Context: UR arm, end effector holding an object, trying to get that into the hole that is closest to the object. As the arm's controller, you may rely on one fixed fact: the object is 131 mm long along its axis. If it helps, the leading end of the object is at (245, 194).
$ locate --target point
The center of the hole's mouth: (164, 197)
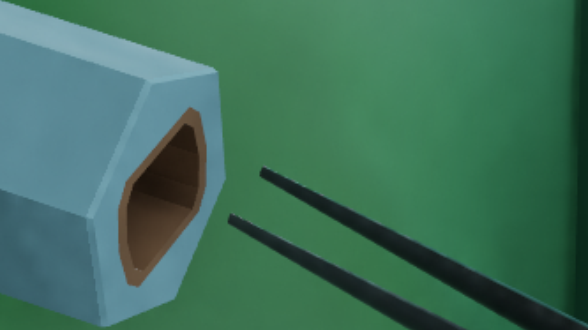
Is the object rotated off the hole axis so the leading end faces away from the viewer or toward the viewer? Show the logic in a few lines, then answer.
If it were straight, the object would be seen about 69° from end-on
It's seen about 80° from end-on
Its back end leans 80 - 69 = 11° away from the viewer, so its leading end points toward the viewer
Final answer: toward
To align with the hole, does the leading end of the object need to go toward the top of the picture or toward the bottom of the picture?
down
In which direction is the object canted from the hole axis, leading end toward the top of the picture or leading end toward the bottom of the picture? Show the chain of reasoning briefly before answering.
Leading end at (245, 194)
20 mm back along its center line: (440, 299)
If it were straight, that would be at (448, 260)
The difference has a component of 39.5 px toward the bottom of the picture
At about 10.96 px/mm, that's 39.5 / 10.96 = 3.6 mm
Its back end leans asin(3.6 / 20) = 10° that way, so its leading end points toward the top of the picture
Final answer: up
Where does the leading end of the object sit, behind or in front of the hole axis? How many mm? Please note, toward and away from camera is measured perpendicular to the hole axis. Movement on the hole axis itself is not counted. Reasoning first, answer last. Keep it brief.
Leading end at (245, 194), hole at (164, 197)
Gap along the axis ≈ 10.7 mm
Pushed straight in, it lands at (139, 159)
Its miss has a component of 34.3 px toward the viewer
Scale that way ≈ 4.53 px/mm
Offset = 34.3 / 4.53 = 7.6 mm
Final answer: in front, 7.6 mm
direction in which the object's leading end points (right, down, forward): [-0.88, -0.47, -0.08]
